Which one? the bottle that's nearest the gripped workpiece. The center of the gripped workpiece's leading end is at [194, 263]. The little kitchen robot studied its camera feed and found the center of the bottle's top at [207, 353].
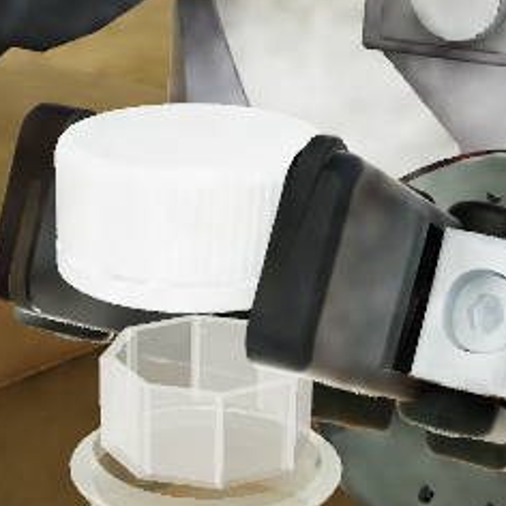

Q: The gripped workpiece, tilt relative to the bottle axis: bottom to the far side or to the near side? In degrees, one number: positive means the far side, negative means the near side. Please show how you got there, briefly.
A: If it were straight, the gripped workpiece would be seen about 71° from end-on
It's seen about 70° from end-on
Its upper end leans 71 - 70 = 1° to the near side, so its bottom points to the far side
Answer: 1

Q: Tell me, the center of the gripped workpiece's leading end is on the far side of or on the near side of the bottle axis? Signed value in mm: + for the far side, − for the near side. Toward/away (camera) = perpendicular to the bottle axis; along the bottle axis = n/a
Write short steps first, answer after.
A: Bottom at [194, 263], bottle at [207, 353]
Gap along the axis ≈ 10.8 mm
Pushed straight on, it lands at [192, 357]
Its miss has a component of 4.5 px to the near side
Scale that way ≈ 3.57 px/mm
Offset = 4.5 / 3.57 = 1.3 mm
Answer: -1.3
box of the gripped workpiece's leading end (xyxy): [57, 220, 329, 314]
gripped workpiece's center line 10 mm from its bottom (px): [194, 172]
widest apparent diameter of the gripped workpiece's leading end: 272 px
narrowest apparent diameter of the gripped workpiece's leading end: 94 px
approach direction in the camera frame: [-0.01, 0.94, 0.35]
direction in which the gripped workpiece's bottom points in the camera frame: [-0.01, 0.93, 0.36]
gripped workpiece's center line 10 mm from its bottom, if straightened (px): [195, 171]
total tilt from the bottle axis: 1°
